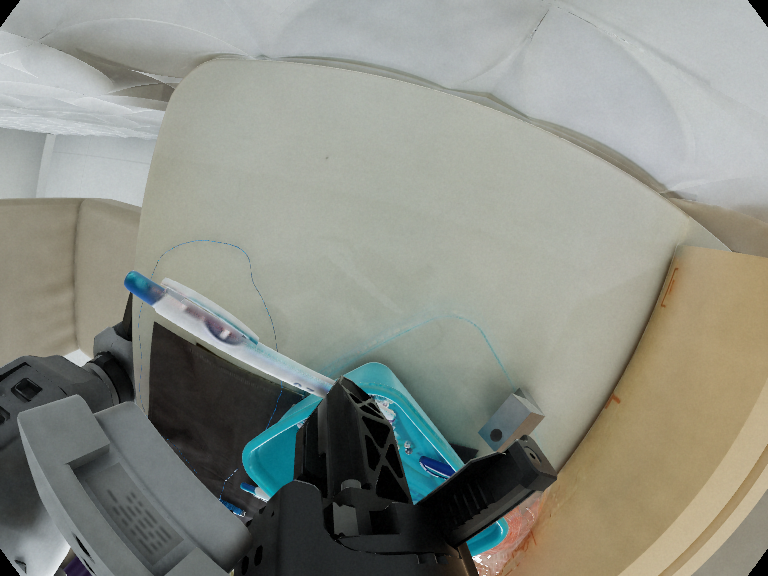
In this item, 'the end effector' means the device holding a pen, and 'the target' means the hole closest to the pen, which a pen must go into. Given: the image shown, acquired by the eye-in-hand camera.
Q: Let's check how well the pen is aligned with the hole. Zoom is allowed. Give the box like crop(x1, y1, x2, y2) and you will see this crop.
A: crop(350, 320, 520, 490)
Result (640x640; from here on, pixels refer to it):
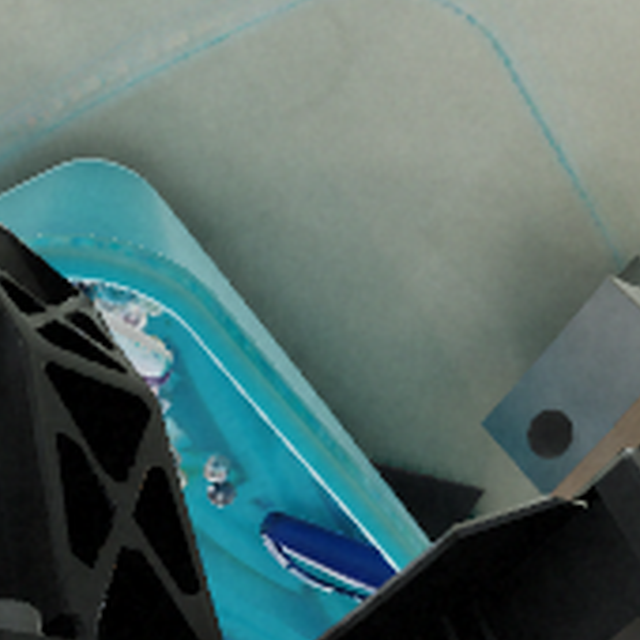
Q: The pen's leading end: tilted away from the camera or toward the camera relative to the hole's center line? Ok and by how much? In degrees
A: Hard to tell from this view: somewhere between 32° toward and 1° away. I'd look again from closer, or from another side.
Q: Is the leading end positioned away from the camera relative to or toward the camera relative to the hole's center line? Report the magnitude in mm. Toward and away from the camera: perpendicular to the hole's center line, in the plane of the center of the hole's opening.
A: Away, 8.5 mm
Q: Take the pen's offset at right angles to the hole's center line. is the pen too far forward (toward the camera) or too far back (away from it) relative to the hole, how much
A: too far back, 8.5 mm
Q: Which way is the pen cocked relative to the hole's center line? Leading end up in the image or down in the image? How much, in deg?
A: Unclear from this view: probably between 15° up and 15° down. I'd look again from closer, or from another side.
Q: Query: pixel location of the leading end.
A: (166, 364)
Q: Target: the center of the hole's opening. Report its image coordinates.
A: (550, 434)
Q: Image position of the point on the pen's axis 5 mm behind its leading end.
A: (137, 353)
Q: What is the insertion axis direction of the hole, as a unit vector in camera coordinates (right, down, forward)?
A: [0.71, 0.42, 0.57]
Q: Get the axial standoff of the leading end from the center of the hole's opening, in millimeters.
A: 99.7 mm
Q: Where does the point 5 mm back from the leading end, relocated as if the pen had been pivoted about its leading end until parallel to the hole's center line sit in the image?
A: (140, 359)
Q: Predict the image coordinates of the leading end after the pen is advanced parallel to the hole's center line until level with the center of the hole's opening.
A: (513, 427)
